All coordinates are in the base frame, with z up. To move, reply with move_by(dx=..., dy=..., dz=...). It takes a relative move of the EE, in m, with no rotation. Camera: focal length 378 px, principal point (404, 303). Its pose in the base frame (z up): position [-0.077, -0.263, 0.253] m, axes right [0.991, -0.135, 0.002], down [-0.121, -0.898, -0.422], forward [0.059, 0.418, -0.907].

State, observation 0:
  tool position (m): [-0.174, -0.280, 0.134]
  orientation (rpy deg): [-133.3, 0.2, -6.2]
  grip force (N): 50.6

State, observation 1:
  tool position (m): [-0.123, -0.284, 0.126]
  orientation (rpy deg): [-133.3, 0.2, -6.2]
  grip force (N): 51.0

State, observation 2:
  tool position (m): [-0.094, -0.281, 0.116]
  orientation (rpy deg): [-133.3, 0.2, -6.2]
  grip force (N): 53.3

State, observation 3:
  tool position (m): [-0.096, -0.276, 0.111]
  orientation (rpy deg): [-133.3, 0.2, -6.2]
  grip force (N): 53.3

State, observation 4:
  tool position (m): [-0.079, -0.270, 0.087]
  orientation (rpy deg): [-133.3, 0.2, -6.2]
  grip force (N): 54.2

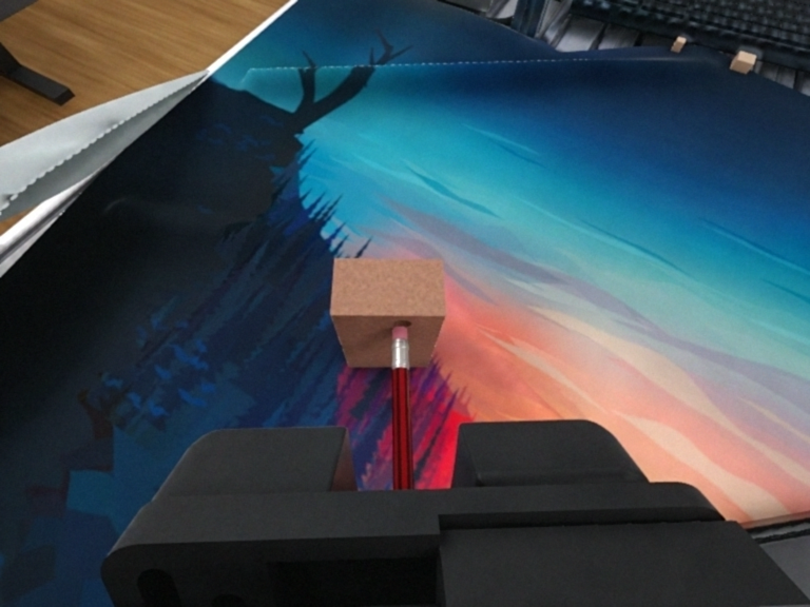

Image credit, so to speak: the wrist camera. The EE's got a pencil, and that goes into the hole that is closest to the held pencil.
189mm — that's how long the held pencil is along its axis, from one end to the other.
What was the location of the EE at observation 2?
[-0.094, -0.281, 0.116]
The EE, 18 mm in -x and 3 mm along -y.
move_by(dx=-0.018, dy=-0.003, dz=0.000)
